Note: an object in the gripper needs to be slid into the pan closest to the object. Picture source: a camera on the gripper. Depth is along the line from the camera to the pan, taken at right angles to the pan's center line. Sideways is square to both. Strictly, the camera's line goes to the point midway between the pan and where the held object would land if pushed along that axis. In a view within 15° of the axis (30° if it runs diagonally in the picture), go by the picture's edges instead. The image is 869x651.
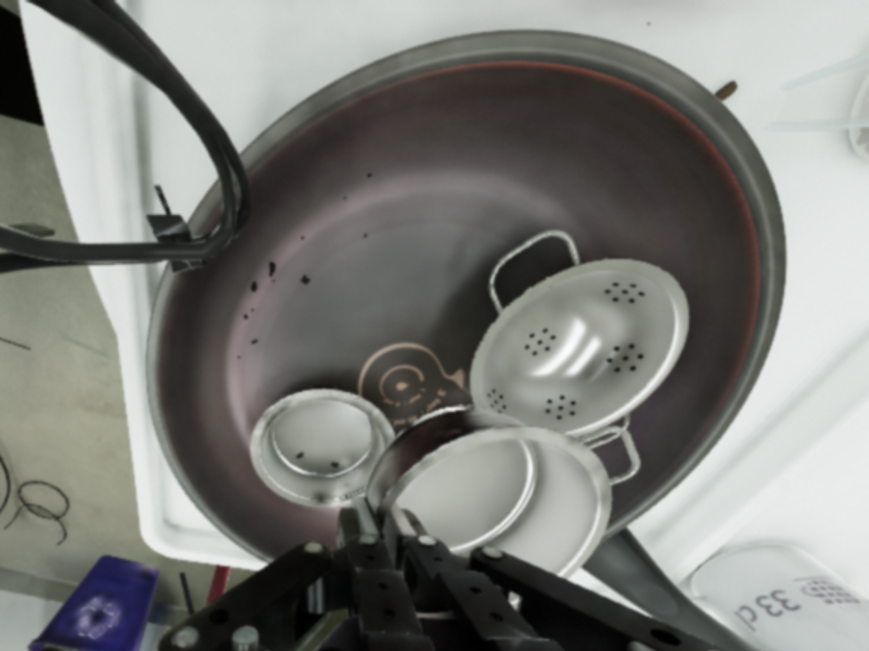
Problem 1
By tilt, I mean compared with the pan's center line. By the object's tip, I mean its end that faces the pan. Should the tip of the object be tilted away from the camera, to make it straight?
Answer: No
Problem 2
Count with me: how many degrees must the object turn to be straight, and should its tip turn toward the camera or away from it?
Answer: 4.6 degrees, toward the camera.
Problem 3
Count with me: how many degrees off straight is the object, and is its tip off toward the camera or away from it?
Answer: 4.6 degrees, away from the camera.
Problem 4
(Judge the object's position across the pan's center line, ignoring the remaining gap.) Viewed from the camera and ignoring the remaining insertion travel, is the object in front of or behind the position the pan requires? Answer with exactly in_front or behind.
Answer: behind
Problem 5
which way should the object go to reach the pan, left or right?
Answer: left
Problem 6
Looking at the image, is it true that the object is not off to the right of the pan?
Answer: No
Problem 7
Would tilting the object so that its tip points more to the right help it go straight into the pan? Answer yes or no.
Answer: yes
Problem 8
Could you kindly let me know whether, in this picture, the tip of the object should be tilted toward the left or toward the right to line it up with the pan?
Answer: The tip should be tilted toward the right.
